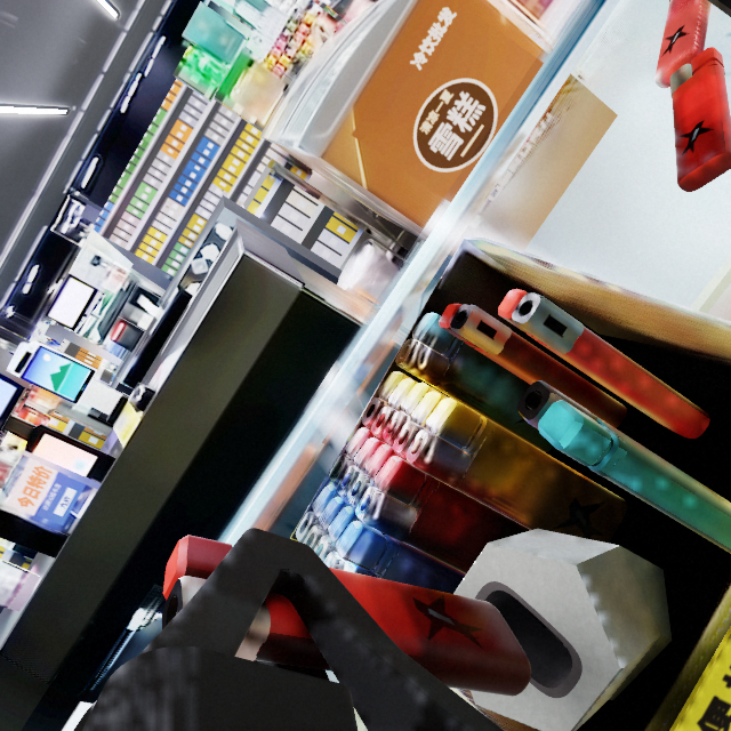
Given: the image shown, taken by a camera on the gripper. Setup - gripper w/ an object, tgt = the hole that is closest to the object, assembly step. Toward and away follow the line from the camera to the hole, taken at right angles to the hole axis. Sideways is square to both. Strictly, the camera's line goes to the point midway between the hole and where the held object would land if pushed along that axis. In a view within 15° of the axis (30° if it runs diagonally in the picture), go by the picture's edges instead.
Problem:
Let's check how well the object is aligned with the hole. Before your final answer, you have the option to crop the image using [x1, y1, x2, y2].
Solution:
[210, 301, 640, 731]
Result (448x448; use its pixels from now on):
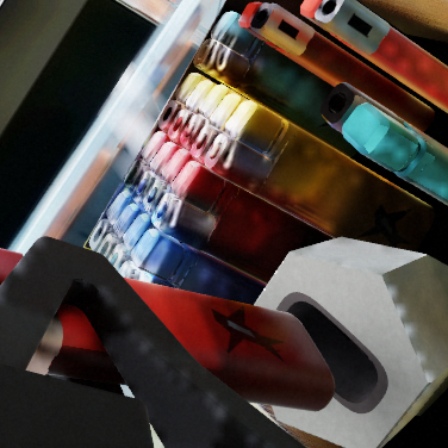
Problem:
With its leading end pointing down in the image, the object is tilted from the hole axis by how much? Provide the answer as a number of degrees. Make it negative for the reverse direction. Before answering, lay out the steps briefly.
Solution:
Leading end at (307, 360)
50 mm back along its center line: (112, 325)
If it were straight, that would be at (171, 437)
The difference has a component of 131.2 px up in the image
At about 5.93 px/mm, that's 131.2 / 5.93 = 22.1 mm
Its back end leans asin(22.1 / 50) = 26° that way, so its leading end points down in the image
Answer: 26
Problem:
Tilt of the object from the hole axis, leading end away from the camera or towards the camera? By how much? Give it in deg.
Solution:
10° towards
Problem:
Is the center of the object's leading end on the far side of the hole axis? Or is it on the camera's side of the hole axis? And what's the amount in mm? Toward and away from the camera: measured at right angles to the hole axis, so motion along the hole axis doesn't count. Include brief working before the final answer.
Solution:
Leading end at (307, 360), hole at (327, 350)
Gap along the axis ≈ 15.3 mm
Pushed straight in, it lands at (336, 344)
Its miss has a component of 10.8 px towards the camera
Scale that way ≈ 3.62 px/mm
Offset = 10.8 / 3.62 = 3.0 mm
Answer: 3.0 mm to the camera's side
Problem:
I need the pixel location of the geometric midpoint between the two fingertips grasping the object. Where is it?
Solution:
(55, 274)
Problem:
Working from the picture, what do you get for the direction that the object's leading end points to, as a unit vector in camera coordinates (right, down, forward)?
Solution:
[0.84, 0.32, 0.44]
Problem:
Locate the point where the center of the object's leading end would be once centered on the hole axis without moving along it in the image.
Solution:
(297, 367)
